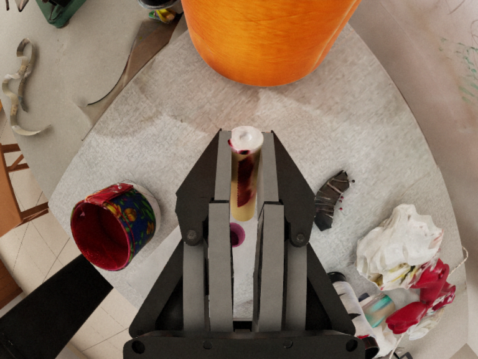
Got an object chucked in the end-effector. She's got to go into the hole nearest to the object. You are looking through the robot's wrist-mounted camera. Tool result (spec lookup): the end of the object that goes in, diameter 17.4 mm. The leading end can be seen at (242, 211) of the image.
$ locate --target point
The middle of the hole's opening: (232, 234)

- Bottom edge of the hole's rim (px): (232, 245)
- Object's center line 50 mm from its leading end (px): (244, 166)
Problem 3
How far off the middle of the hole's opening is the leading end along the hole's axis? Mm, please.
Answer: Hard to tell from this far: probably 31 to 51 mm. A closer look would help.
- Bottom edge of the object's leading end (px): (242, 221)
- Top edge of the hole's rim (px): (232, 224)
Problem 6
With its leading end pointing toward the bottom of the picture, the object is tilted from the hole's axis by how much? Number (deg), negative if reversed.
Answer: 8
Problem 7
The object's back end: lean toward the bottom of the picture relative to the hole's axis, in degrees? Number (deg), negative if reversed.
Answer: -8
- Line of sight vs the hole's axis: 19°
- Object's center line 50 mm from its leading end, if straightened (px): (265, 177)
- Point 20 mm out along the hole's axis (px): (237, 227)
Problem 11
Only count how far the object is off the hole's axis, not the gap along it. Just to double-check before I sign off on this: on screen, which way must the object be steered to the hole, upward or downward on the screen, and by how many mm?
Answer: Downward, 8 mm
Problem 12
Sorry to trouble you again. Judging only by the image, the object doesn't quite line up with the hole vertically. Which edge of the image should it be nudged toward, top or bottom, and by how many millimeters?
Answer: Bottom, 8 mm
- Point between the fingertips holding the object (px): (245, 149)
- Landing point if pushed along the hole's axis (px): (233, 226)
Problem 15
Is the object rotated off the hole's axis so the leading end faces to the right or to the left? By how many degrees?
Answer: Right, 13°
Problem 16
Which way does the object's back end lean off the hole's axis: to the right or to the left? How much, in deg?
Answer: Left, 13°
